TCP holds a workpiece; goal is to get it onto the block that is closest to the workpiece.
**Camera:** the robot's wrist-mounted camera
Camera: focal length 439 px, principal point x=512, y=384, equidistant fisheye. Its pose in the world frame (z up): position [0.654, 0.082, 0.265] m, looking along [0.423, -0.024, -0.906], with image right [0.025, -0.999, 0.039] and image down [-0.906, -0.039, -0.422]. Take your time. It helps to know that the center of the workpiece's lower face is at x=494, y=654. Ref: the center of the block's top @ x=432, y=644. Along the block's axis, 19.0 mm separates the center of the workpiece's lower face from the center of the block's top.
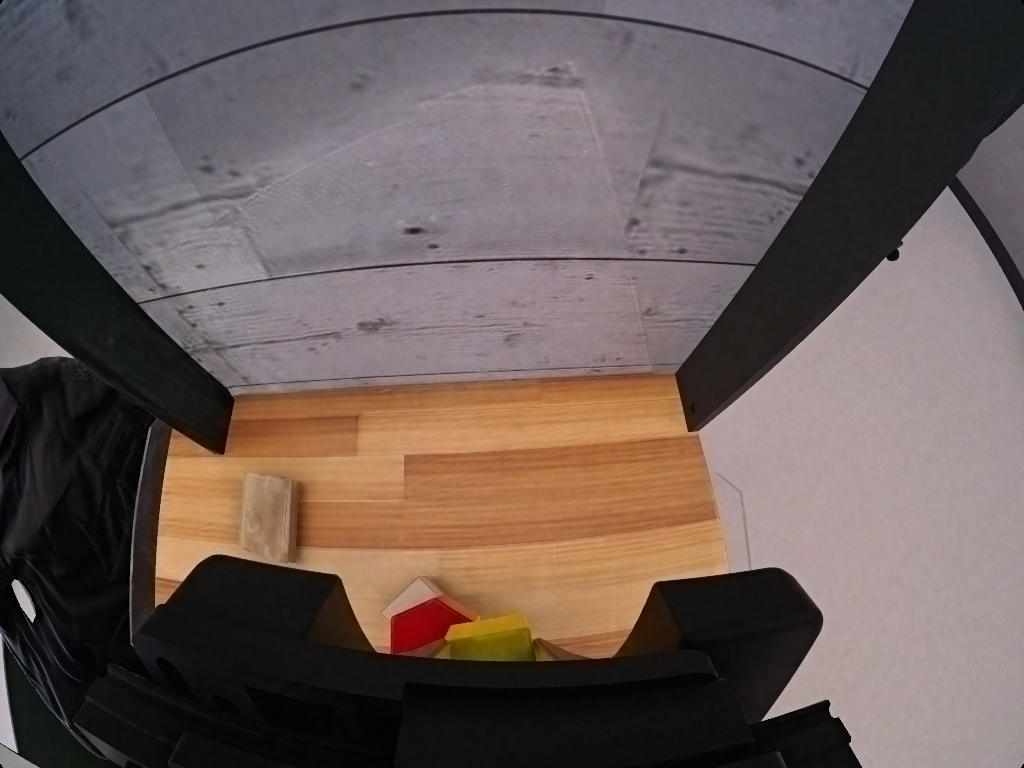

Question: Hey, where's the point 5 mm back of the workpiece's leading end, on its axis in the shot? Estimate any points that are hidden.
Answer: x=494, y=657
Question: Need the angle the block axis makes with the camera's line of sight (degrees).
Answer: 12°
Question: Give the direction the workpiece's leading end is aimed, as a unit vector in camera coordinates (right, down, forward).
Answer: [-0.04, 0.34, 0.94]
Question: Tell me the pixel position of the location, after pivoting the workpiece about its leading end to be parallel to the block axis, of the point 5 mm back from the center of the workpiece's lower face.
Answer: x=494, y=656
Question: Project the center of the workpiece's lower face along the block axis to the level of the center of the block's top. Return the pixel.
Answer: x=494, y=646
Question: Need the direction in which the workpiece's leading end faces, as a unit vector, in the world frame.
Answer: [0.09, 0.00, -1.00]
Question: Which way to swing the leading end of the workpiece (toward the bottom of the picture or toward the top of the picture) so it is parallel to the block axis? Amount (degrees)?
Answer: Down, 5°
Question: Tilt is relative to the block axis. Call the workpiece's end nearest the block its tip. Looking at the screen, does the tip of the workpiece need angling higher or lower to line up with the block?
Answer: Lower
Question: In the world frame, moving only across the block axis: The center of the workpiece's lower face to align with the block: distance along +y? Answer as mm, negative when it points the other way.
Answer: 26.2
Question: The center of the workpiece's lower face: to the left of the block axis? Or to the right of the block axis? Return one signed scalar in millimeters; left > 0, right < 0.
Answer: -26.2
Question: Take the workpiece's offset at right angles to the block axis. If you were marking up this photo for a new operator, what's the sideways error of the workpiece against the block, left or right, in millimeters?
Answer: Right, 26.2 mm
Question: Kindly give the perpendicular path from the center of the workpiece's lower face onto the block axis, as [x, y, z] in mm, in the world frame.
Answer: [-0.8, 26.2, 0.0]
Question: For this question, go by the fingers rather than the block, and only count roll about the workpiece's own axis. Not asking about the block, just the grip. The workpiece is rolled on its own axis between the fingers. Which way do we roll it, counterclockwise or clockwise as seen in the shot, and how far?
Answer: Clockwise, 12°
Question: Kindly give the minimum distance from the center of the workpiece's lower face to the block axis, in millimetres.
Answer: 26.2 mm
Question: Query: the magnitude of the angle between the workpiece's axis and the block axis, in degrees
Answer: 5°
